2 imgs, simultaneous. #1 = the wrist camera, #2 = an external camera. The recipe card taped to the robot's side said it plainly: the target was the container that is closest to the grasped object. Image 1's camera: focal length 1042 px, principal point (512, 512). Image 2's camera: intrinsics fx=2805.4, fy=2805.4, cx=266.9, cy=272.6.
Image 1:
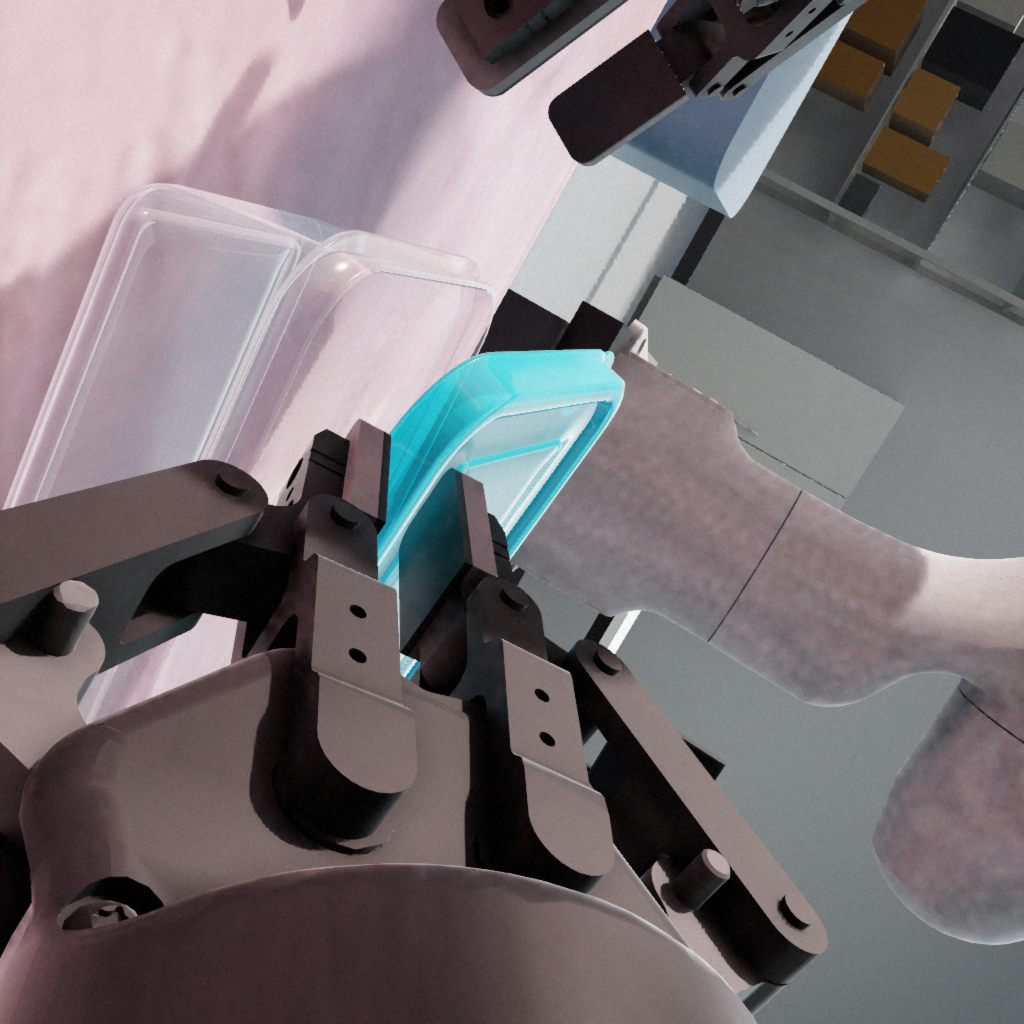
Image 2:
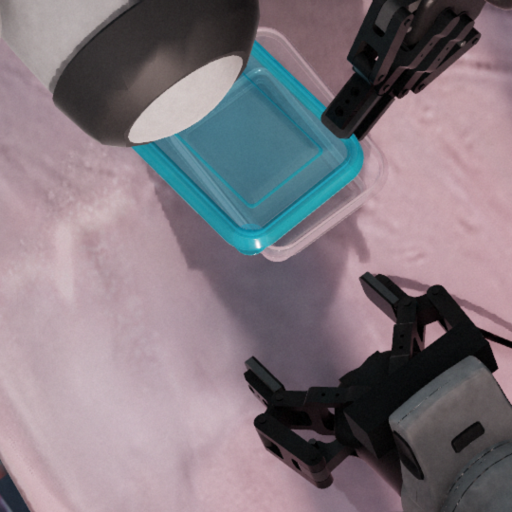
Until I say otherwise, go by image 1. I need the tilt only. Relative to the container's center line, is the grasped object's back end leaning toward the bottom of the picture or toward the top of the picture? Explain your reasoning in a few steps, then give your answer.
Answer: Leading end at (395, 577)
10 mm back along its center line: (423, 603)
If it were straight, that would be at (427, 598)
The difference has a component of 6.4 px toward the bottom of the picture
At about 3.91 px/mm, that's 6.4 / 3.91 = 1.6 mm
Its back end leans asin(1.6 / 10) = 9° that way, so its leading end points toward the top of the picture
=> Down
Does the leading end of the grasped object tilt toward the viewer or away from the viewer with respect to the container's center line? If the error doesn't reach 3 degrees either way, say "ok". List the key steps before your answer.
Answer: If it were straight, the grasped object would be seen about 76° from end-on
It's seen about 75° from end-on
Its back end leans 76 - 75 = 1° toward the viewer, so its leading end points away from the viewer
=> ok
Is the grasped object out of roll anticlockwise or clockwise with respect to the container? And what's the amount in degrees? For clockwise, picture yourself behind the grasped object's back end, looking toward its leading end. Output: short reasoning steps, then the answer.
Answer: Across its leading end, its midline runs from (268, 764) to (550, 350)
Matched to the container, that would run from (257, 770) to (558, 350)
So it's rolled about 4° anticlockwise
=> 4 degrees anticlockwise
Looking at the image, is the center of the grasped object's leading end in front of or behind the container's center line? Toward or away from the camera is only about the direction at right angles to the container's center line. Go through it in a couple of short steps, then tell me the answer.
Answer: Image 1: leading end at (395, 577), container at (323, 527)
Image 2: leading end at (236, 135), container at (271, 136)
Let g be the gap along the axis, d the offset away from image 1's camera, and s the offset downward in image 1
s ≈ 0.9 mm
In image 1 it looks 22.6 mm out along the axis: 0.95 g + 0.32 d = 22.6
In image 2 it looks -22.0 mm across the axis (right is positive): -0.94 d - 0.33 s = -22.0
Solving: g = 16.0 mm, d = 23.1 mm
=> Behind
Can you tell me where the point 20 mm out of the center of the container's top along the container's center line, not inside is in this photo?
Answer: (390, 570)
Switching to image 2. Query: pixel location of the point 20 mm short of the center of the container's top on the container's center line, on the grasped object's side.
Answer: (271, 126)
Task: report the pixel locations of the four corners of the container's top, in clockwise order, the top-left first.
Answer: (145, 102), (268, 15), (397, 171), (273, 261)
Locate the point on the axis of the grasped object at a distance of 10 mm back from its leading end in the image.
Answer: (236, 127)
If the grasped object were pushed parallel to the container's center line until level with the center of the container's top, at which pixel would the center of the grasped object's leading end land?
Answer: (235, 144)
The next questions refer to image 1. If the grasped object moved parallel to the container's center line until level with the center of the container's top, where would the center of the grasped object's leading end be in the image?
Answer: (345, 545)
